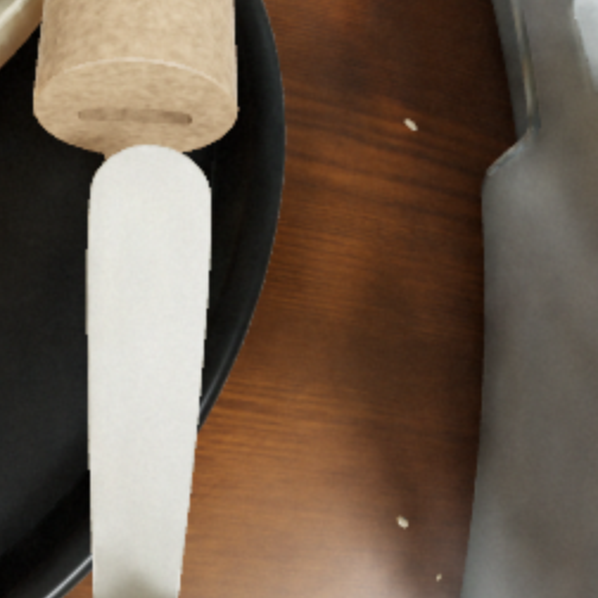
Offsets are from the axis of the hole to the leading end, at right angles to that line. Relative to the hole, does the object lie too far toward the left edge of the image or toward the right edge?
It lies too far toward the right edge.
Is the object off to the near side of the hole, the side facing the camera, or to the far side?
near
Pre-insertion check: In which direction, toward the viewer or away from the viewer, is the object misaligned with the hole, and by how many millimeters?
Toward the viewer, 6 mm
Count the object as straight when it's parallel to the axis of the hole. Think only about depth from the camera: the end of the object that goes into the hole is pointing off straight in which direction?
Away from the camera
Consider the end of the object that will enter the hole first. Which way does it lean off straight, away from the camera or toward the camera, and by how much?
Away from the camera, 10°
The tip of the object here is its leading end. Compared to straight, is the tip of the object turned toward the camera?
No
